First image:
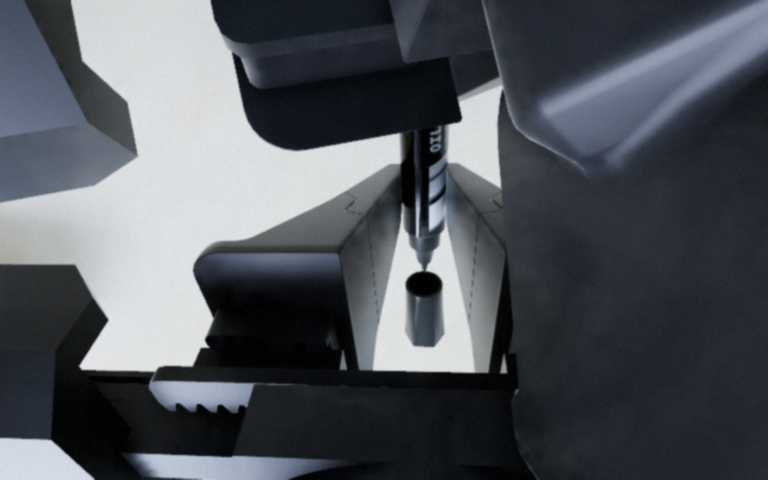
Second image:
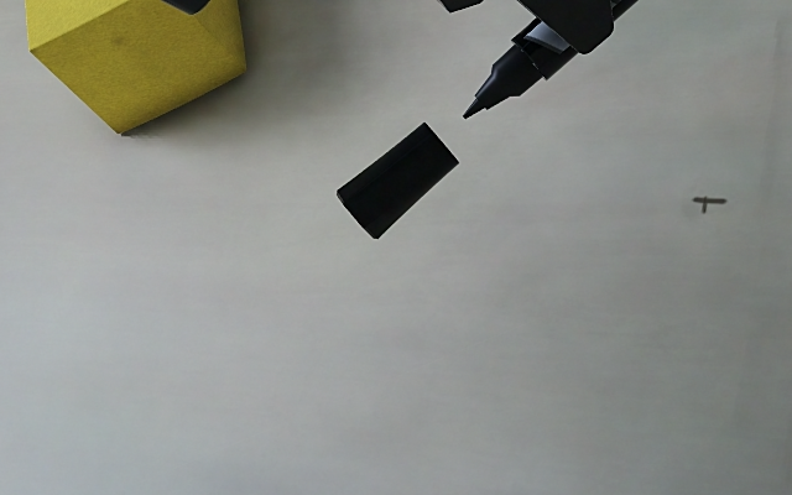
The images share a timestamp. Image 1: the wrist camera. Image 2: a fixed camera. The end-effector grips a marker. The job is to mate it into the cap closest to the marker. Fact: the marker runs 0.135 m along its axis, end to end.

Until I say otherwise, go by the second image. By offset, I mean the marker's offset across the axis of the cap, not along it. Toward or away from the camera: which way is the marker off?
Toward the camera

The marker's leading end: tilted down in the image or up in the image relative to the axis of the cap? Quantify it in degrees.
Down, 1 degree
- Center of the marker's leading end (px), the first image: [424, 270]
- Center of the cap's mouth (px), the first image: [423, 283]
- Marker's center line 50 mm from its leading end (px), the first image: [424, 155]
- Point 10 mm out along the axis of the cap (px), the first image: [423, 265]
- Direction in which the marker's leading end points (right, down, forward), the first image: [0.06, 0.74, 0.67]
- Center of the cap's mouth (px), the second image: [442, 142]
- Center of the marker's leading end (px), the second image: [463, 117]
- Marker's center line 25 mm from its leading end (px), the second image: [534, 55]
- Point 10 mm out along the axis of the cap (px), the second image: [470, 118]
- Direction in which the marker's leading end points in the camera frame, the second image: [-0.75, 0.66, 0.06]
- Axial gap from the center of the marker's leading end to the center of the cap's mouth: 8.7 mm
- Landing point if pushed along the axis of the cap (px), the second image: [439, 138]
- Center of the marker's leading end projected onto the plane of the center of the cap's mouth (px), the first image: [424, 286]

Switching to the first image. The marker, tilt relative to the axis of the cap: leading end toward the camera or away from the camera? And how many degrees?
Away, 1 degree

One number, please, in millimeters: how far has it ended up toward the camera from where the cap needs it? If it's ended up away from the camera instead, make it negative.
+1.6 mm
